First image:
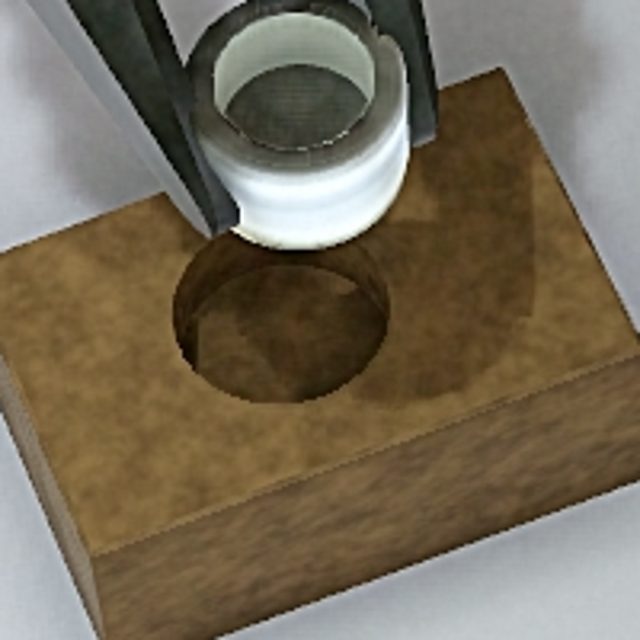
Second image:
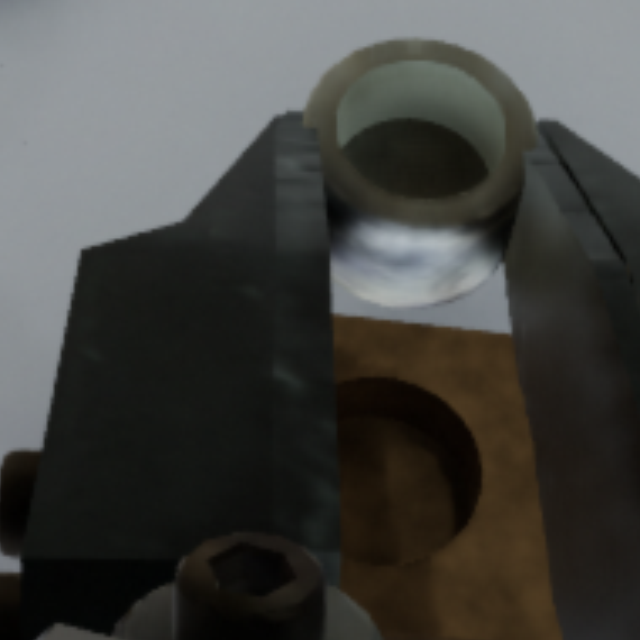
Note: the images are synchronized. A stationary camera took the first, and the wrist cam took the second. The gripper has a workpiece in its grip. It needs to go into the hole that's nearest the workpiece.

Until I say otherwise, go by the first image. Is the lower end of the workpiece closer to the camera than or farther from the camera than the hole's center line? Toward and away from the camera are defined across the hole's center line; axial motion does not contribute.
closer
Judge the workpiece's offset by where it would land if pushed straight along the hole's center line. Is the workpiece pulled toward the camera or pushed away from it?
pulled
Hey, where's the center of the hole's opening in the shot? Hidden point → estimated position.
[280, 309]
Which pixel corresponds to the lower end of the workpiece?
[301, 170]
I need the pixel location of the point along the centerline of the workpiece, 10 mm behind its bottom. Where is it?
[294, 93]
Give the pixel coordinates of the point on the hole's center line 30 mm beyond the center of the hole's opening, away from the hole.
[252, 91]
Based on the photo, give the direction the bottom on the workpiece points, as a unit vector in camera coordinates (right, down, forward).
[0.15, 0.51, 0.85]
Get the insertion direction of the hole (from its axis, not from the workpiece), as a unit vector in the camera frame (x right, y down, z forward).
[0.16, 0.51, 0.84]
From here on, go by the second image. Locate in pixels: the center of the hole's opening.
[379, 468]
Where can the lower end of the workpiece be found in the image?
[403, 227]
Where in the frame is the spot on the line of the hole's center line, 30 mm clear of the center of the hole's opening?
[423, 272]
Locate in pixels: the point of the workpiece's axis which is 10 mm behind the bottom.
[418, 143]
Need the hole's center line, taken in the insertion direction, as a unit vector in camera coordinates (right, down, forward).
[-0.07, 0.53, 0.85]
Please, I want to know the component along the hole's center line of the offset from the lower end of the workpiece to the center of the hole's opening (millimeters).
26.7 mm
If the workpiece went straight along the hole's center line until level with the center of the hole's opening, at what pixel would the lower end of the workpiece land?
[368, 405]
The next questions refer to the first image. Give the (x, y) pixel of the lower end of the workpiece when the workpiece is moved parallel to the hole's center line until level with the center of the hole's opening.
[324, 361]
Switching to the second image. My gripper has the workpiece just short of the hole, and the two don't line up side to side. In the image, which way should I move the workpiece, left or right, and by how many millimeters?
Right, 1.9 mm
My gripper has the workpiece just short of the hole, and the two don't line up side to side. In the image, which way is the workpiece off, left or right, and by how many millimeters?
Left, 1.9 mm
